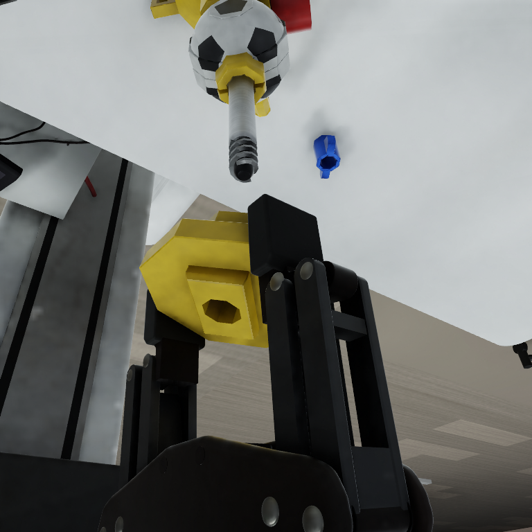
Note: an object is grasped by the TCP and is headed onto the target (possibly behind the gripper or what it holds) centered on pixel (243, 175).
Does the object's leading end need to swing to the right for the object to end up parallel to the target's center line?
no
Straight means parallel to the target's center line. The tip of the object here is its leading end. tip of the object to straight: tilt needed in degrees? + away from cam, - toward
-4°
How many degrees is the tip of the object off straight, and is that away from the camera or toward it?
4°, away from the camera
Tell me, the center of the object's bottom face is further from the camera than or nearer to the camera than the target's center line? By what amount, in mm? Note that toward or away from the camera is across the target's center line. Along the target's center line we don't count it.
6.3 mm further
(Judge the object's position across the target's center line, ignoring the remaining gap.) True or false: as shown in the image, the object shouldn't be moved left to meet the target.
True
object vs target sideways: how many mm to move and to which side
0.8 mm, right
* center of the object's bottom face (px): (243, 244)
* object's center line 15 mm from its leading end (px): (231, 280)
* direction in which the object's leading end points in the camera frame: [0.20, -0.74, 0.64]
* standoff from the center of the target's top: 25.2 mm
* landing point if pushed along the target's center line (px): (242, 189)
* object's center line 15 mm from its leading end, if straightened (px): (244, 283)
